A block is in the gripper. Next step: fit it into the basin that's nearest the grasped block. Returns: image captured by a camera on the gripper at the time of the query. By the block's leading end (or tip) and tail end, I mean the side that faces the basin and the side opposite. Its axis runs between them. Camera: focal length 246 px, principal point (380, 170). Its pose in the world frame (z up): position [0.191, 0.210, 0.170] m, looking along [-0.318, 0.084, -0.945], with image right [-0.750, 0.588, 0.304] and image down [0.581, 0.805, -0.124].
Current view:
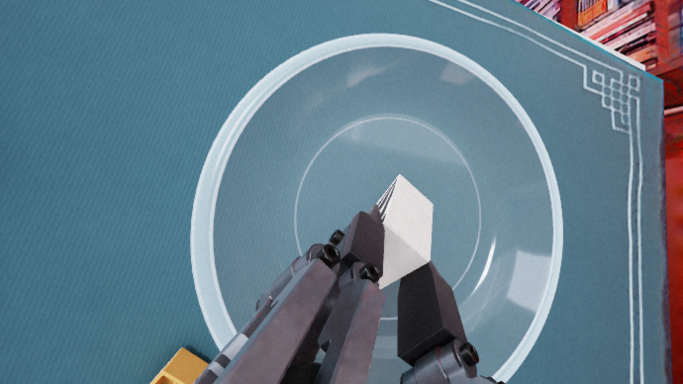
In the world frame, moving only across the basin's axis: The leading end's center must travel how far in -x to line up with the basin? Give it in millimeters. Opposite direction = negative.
24.1
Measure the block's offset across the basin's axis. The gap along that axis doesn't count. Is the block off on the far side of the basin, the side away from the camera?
No
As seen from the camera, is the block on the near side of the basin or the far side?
near
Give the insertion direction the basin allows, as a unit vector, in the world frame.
[0.00, 0.00, -1.00]
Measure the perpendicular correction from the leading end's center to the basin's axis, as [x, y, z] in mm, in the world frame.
[-24.1, 8.2, 0.0]
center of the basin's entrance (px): (421, 215)
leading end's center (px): (384, 232)
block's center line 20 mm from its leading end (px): (398, 238)
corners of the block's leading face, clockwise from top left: (399, 174), (432, 204), (368, 295), (328, 265)
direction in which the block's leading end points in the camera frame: [-0.30, 0.10, 0.95]
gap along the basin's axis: 3.0 mm
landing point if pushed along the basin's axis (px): (382, 231)
